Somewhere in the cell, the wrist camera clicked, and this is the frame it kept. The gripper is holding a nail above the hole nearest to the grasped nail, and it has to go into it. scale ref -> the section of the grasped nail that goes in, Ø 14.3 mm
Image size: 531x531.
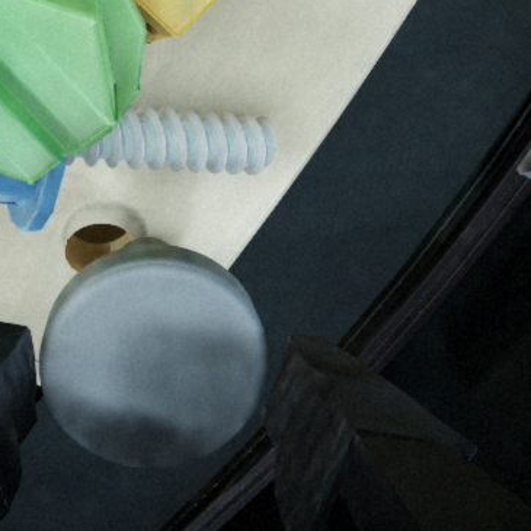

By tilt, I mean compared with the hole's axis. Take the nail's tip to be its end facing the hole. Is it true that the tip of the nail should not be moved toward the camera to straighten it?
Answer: No
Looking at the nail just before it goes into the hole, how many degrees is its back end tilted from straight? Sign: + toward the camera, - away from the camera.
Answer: +27°
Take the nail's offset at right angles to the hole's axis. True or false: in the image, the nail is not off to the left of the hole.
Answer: True
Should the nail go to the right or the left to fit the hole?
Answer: It should go to the left.
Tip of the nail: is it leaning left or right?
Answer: Right.
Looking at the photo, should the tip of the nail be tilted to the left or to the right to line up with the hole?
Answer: To the left.
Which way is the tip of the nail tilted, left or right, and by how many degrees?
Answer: Right, 2 degrees
